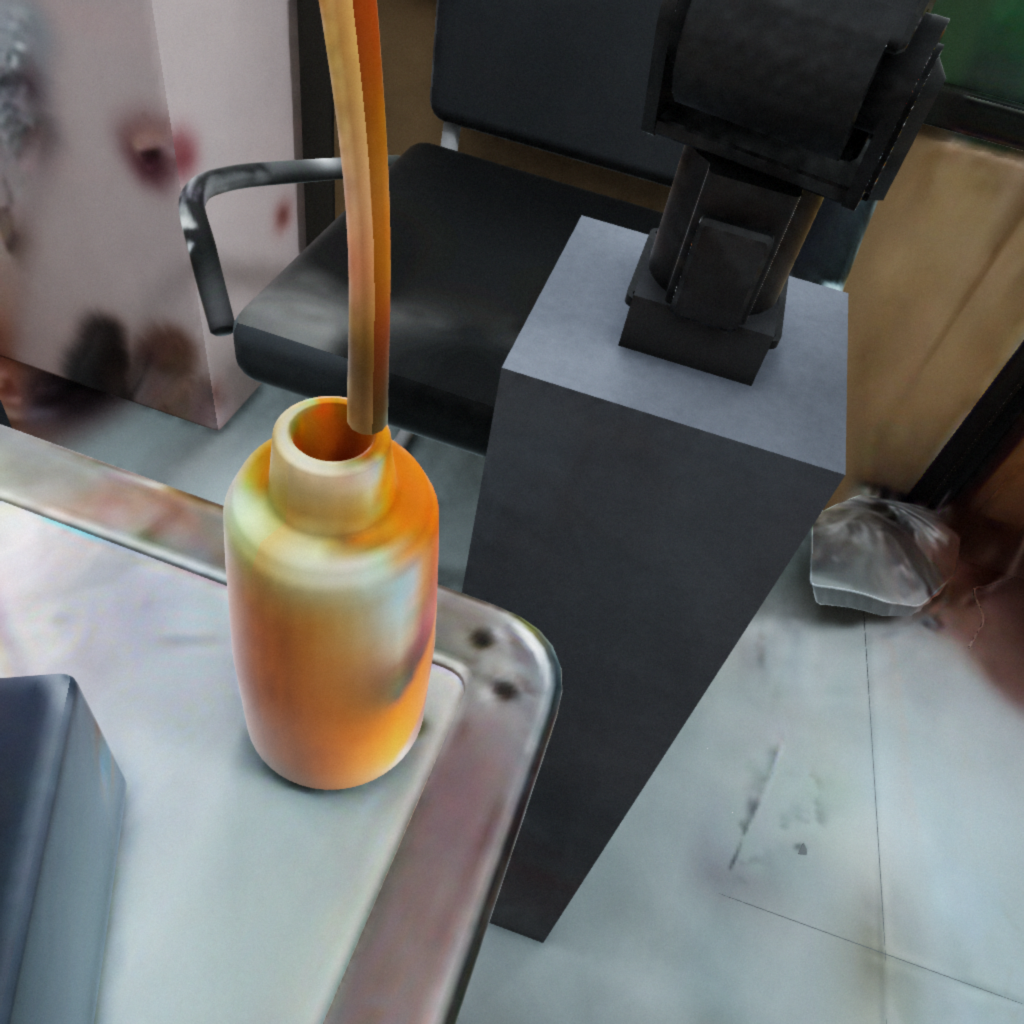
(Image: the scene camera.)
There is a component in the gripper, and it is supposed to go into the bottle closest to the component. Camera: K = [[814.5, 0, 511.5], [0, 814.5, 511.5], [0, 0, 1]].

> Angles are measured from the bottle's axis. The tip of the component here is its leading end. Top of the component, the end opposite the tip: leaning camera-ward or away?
Camera-ward
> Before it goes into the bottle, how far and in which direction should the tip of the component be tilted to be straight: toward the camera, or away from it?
6° toward the camera
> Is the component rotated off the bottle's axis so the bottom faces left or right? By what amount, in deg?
right, 4 degrees
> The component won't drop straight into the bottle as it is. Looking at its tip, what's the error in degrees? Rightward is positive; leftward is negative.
+4°
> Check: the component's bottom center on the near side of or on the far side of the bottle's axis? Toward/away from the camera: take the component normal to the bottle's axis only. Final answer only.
near side
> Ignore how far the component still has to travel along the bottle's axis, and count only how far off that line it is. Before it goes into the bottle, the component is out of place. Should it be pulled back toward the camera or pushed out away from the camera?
Pushed out
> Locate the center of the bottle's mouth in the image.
[332, 431]
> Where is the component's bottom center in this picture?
[368, 422]
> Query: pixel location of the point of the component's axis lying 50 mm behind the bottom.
[347, 141]
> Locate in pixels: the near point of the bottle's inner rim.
[331, 461]
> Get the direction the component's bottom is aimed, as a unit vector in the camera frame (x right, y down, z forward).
[-0.09, 0.59, 0.81]
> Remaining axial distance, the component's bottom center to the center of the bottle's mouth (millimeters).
5.0 mm
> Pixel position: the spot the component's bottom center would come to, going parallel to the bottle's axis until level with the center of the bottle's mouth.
[367, 443]
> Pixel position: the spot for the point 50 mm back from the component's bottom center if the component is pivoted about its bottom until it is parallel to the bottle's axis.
[376, 123]
